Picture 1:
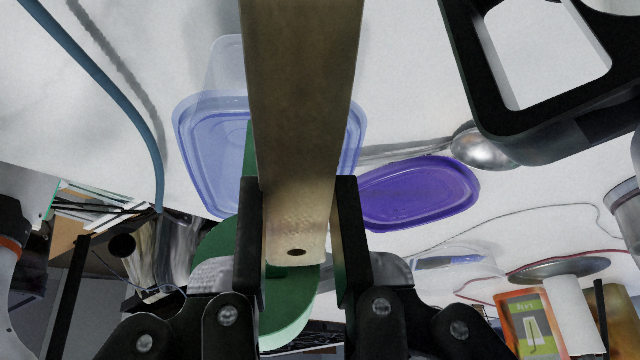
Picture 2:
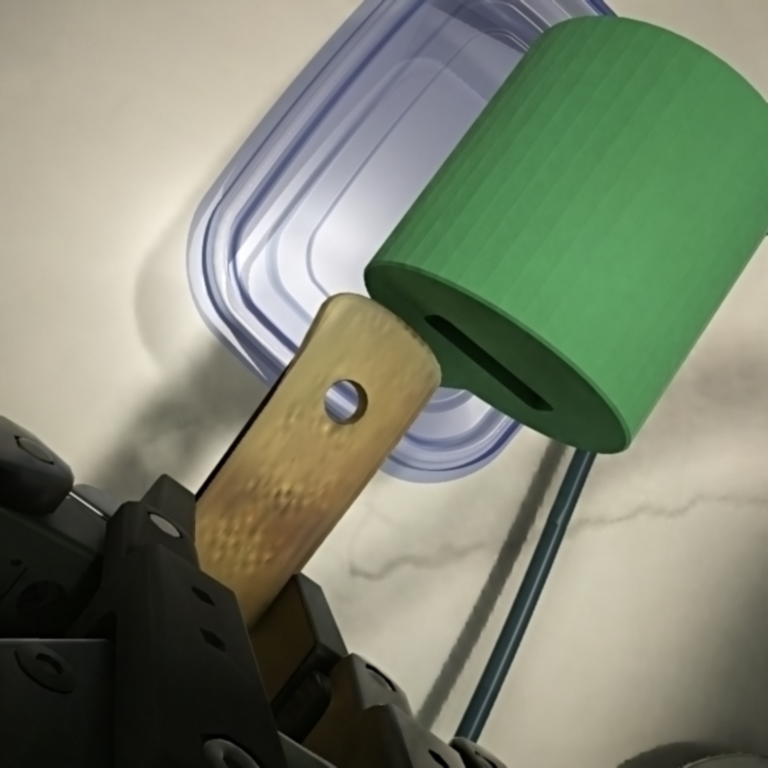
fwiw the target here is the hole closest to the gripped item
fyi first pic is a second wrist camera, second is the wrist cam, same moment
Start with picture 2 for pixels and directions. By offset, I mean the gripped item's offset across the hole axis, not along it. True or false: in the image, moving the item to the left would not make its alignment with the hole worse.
False
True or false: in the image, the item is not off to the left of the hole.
False
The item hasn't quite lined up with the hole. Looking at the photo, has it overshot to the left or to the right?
It has overshot to the left.
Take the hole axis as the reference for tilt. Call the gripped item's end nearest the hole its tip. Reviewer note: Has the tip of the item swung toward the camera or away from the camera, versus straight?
The tip has swung 3° toward the camera.
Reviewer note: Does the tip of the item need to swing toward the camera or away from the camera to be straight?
The tip needs to swing 3° away from the camera.
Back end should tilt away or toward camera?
toward
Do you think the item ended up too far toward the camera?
Yes
